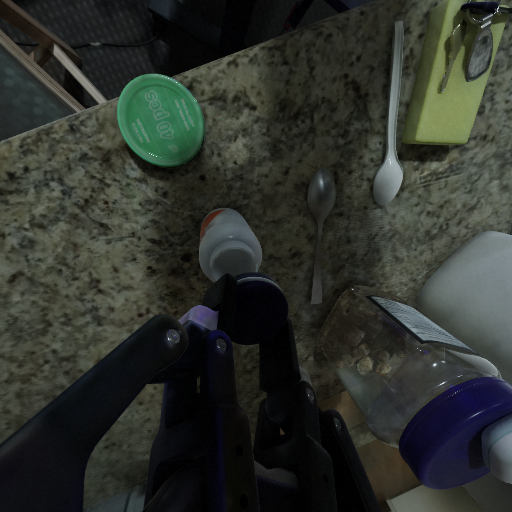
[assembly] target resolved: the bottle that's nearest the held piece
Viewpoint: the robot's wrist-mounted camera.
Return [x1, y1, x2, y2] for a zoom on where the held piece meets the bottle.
[190, 220, 320, 350]
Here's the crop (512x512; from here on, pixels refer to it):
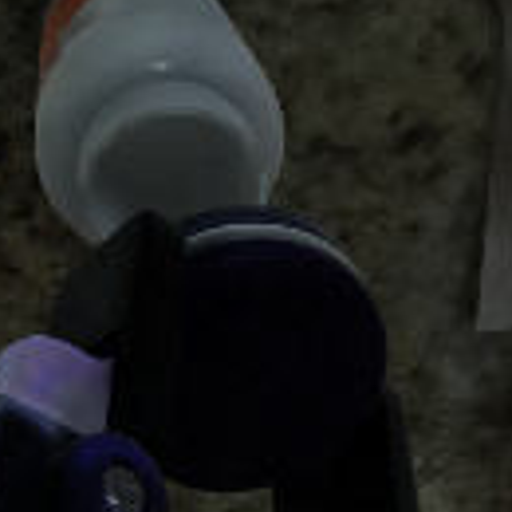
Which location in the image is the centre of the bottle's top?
[175, 195]
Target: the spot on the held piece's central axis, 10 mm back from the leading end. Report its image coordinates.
[246, 363]
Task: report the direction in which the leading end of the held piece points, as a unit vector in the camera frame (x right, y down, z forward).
[-0.20, -0.38, 0.91]
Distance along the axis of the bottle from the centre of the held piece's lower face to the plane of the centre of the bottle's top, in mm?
34.4 mm
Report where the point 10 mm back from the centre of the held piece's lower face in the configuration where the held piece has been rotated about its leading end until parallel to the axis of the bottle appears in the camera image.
[245, 363]
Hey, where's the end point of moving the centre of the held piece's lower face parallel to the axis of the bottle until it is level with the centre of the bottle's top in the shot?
[201, 220]
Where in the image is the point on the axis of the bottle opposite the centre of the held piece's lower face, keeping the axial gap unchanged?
[202, 295]
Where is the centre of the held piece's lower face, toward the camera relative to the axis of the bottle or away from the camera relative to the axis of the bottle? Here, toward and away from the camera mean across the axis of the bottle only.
away
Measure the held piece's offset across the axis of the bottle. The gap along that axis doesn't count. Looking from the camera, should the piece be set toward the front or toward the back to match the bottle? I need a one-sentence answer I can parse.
It should be set toward the front.
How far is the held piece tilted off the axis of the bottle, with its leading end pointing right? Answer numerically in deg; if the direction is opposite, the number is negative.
0
